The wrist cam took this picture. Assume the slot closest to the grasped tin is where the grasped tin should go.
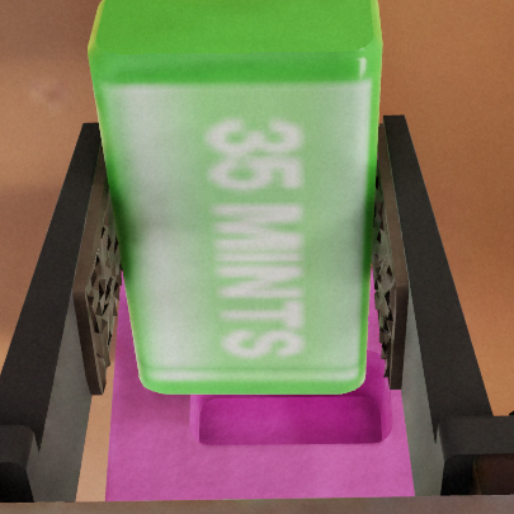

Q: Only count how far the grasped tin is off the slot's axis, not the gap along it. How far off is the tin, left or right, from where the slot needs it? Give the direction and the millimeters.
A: 8.2 mm left
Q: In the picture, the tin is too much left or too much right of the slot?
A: Too much left
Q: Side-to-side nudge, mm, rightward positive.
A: 8.2 mm
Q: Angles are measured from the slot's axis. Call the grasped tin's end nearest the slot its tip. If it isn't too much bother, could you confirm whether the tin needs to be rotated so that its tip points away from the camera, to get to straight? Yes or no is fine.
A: Yes
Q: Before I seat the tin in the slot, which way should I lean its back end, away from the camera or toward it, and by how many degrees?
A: Toward the camera, by 16 degrees.
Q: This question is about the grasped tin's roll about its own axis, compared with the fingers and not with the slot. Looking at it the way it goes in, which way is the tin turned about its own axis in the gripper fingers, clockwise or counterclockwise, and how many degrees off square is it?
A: 2° clockwise
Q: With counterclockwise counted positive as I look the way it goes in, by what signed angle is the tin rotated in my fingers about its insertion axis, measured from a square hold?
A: -2°
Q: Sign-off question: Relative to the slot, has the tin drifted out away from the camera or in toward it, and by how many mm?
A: In toward the camera, 5.0 mm
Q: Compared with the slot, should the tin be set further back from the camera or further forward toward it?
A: Further back
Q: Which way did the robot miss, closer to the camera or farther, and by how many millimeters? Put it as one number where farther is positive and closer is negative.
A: -5.0 mm
